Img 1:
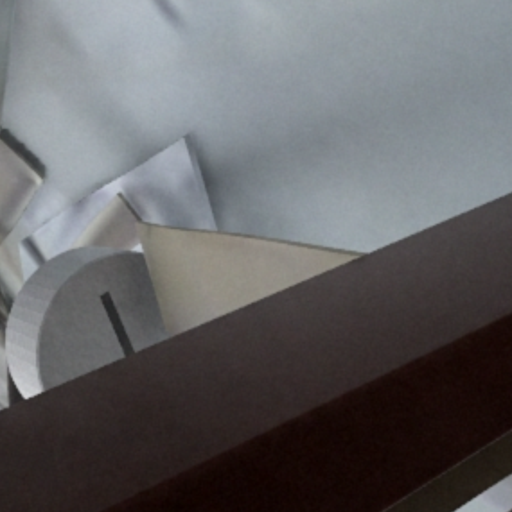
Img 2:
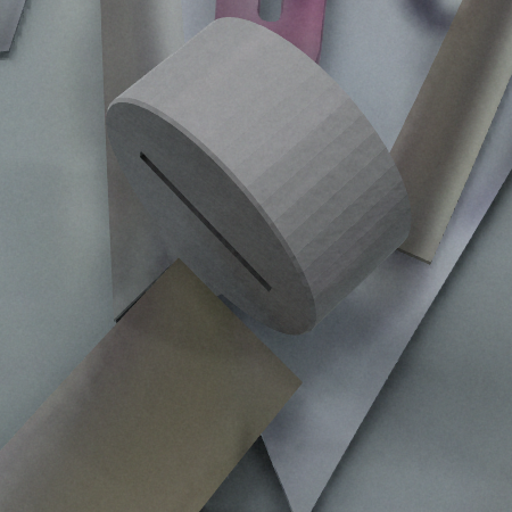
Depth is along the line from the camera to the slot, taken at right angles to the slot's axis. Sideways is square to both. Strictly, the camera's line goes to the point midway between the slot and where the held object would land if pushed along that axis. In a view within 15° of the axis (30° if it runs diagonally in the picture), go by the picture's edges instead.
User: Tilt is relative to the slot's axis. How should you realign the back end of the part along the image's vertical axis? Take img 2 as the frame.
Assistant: Tilt it up

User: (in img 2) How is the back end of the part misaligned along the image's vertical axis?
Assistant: Tilted down

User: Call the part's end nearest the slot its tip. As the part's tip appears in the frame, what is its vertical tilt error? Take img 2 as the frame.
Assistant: Tip tilted up

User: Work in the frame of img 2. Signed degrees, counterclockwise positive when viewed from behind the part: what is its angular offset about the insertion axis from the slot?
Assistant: -8

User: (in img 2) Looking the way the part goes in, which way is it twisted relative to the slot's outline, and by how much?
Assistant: Clockwise, 8°

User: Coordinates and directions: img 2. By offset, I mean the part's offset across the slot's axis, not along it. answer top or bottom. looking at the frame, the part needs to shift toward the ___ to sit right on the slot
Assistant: top

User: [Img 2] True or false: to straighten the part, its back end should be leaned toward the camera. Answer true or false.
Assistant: false

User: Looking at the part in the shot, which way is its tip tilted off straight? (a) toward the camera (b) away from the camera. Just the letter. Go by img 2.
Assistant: b

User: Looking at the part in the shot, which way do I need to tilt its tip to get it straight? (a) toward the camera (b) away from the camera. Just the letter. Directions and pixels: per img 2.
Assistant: a

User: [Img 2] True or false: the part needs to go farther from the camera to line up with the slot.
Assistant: False
